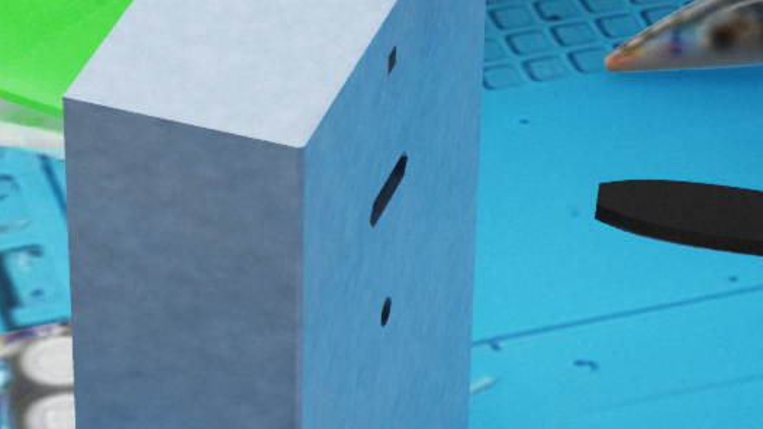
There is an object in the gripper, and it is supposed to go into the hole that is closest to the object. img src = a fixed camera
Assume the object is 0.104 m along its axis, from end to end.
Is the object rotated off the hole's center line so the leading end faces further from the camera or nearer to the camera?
nearer

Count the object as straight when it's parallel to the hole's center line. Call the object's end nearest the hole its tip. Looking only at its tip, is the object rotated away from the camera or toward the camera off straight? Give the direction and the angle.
Toward the camera, 12°

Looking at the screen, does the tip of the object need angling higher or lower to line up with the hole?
Higher

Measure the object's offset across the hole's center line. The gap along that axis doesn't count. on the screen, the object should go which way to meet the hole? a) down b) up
a

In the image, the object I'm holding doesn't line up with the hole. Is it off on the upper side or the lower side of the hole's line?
upper

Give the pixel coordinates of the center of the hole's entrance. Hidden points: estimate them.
[388, 189]

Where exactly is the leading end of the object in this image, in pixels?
[596, 201]

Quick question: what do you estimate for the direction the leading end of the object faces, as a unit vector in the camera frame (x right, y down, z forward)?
[-0.98, -0.13, 0.15]

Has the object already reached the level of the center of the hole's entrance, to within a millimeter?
no

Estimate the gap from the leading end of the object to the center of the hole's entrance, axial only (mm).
24 mm

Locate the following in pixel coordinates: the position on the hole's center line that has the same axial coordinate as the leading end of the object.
[587, 232]

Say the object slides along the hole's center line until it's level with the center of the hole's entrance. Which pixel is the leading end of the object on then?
[398, 158]

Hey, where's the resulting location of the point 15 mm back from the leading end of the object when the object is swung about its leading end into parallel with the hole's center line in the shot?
[724, 228]
